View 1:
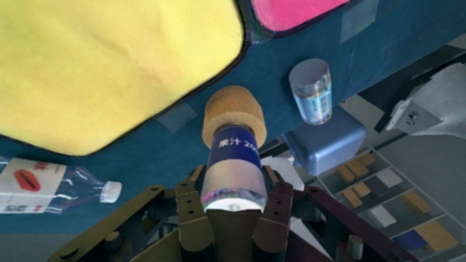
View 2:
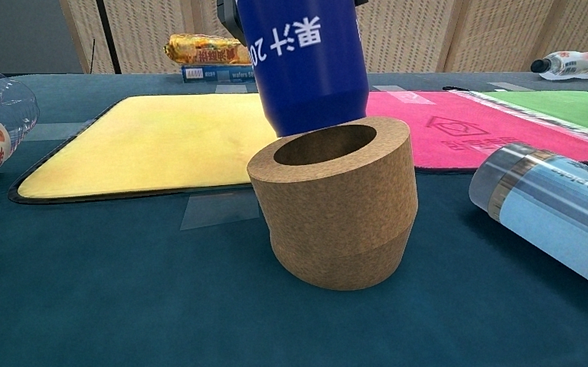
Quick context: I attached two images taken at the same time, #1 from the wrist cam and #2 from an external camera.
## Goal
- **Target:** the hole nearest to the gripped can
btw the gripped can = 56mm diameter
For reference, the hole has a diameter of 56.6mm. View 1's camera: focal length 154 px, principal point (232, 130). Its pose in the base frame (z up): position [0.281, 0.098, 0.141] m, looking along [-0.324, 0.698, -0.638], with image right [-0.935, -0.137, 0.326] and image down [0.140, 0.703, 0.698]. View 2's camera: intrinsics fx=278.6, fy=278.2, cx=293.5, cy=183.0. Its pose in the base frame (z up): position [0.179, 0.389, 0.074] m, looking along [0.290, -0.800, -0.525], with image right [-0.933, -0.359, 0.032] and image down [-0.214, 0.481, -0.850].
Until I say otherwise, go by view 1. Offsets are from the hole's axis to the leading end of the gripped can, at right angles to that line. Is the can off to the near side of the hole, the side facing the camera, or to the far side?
near
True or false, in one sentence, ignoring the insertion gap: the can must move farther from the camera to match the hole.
True, it must move farther from the camera.
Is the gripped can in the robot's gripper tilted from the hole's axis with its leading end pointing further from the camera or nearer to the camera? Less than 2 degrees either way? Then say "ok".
Further
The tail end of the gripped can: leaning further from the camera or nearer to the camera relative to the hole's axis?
Nearer
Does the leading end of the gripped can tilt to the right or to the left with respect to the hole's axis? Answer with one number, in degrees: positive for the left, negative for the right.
-0.8
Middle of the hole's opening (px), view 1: (234, 137)
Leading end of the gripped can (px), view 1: (234, 140)
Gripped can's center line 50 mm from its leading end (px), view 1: (234, 168)
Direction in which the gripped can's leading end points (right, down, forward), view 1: [0.01, -0.53, 0.85]
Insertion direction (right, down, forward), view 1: [-0.01, -0.71, 0.71]
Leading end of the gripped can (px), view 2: (320, 127)
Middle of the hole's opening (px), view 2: (323, 142)
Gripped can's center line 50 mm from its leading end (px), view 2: (299, 29)
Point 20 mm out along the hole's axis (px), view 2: (314, 106)
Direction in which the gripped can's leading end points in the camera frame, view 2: [0.23, 0.95, 0.20]
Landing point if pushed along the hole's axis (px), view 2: (324, 141)
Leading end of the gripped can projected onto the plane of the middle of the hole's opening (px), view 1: (234, 136)
